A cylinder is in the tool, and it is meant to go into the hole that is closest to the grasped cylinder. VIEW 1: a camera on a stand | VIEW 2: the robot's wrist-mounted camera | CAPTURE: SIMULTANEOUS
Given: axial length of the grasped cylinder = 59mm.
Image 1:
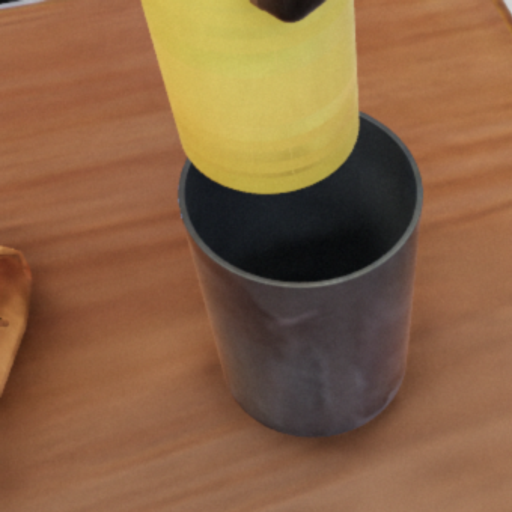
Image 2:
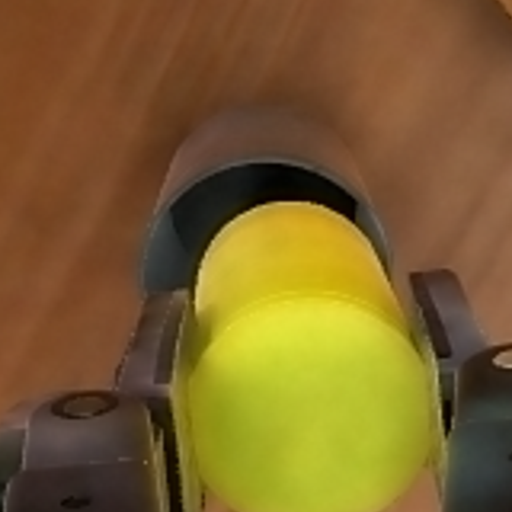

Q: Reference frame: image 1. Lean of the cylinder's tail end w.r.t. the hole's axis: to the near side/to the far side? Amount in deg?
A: 0.8° to the near side
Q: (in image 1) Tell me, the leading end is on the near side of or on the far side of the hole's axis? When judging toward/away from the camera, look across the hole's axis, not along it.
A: Far side
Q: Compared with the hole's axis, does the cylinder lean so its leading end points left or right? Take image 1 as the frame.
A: Right
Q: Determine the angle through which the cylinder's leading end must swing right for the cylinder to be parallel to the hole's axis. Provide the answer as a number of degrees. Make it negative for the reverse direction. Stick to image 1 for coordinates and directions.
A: -1.8
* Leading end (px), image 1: (270, 124)
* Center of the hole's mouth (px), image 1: (302, 187)
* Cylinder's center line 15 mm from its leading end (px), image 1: (259, 57)
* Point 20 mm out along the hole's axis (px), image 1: (296, 108)
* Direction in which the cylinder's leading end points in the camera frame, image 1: [-0.08, 0.48, 0.87]
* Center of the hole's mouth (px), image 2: (266, 280)
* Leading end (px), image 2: (290, 290)
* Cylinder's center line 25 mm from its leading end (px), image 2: (297, 335)
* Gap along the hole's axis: 15 mm
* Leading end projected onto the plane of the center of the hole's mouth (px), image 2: (287, 264)
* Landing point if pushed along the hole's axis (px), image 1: (277, 184)
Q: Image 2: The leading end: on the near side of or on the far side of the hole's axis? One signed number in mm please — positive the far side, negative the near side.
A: -3
